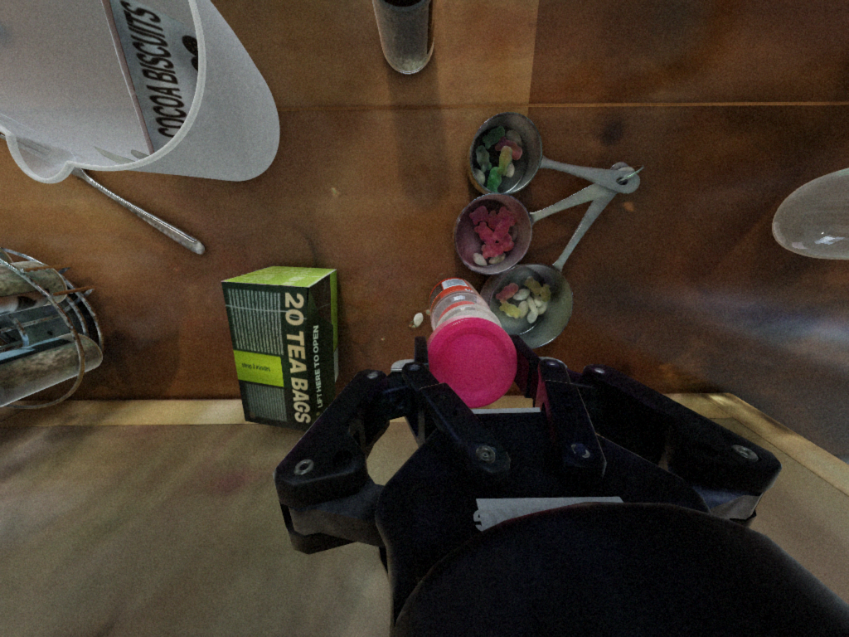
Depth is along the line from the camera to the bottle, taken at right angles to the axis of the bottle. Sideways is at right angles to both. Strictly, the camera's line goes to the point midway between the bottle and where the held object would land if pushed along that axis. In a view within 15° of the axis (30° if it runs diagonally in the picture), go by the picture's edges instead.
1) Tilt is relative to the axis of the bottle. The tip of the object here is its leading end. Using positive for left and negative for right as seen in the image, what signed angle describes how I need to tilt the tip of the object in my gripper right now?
-7°
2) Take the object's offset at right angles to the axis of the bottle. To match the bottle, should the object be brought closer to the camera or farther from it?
Farther
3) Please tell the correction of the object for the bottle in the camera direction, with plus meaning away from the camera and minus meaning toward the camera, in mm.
+3.5 mm
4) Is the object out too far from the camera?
No
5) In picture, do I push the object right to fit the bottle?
Yes
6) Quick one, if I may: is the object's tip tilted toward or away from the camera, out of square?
Away
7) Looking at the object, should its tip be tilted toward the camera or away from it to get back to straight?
toward
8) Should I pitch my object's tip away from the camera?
No.
